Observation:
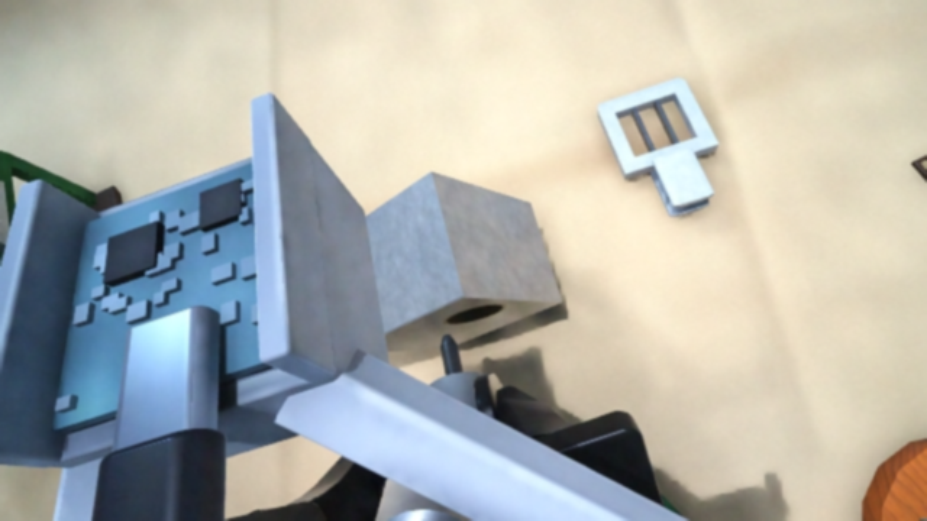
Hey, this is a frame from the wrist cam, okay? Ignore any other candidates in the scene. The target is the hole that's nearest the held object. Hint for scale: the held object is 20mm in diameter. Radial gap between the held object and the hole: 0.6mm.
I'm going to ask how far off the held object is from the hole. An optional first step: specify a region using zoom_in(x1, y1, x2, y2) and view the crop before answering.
zoom_in(390, 250, 570, 430)
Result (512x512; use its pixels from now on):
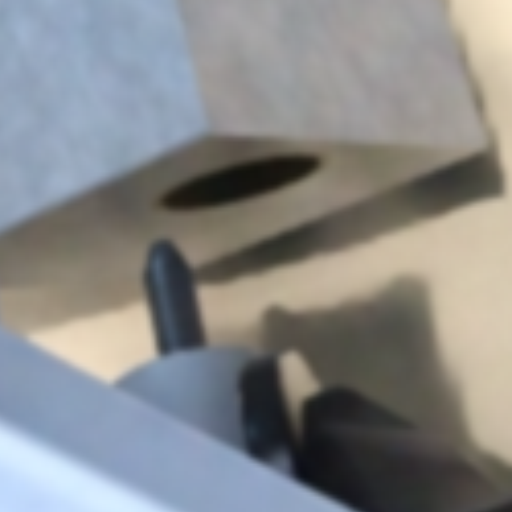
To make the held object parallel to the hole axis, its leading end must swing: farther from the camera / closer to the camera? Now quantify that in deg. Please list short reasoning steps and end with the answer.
If it were straight, the held object would be seen about 79° from end-on
It's seen about 66° from end-on
Its tail end leans 79 - 66 = 13° closer to the camera, so its leading end points farther from the camera
Final answer: Closer, 13°
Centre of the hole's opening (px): (240, 183)
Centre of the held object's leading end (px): (160, 243)
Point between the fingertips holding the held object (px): (212, 437)
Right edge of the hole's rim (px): (321, 162)
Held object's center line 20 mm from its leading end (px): (193, 400)
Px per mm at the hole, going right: 7.9
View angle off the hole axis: 78°
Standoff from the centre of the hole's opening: 5.8 mm
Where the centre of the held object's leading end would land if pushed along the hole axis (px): (150, 198)
